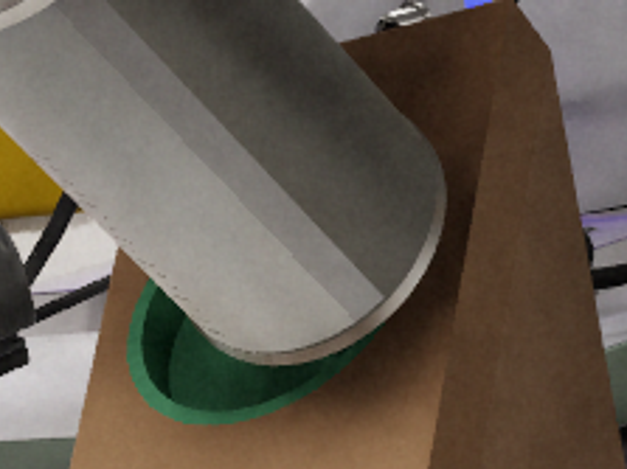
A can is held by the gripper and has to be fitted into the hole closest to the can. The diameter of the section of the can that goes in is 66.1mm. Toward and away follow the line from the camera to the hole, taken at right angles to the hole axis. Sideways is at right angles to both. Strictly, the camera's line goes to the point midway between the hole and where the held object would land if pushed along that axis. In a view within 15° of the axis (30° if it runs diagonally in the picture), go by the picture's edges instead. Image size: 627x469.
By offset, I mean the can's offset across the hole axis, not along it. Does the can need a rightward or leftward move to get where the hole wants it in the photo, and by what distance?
Leftward, 15.3 mm

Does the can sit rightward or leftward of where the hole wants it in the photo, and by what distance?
Rightward, 15.3 mm

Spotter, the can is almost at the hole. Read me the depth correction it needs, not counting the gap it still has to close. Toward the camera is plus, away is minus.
-14.5 mm

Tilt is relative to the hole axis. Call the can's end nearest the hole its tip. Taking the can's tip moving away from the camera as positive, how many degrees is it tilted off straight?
10°

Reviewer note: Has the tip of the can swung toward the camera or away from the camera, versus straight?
The tip has swung 10° away from the camera.
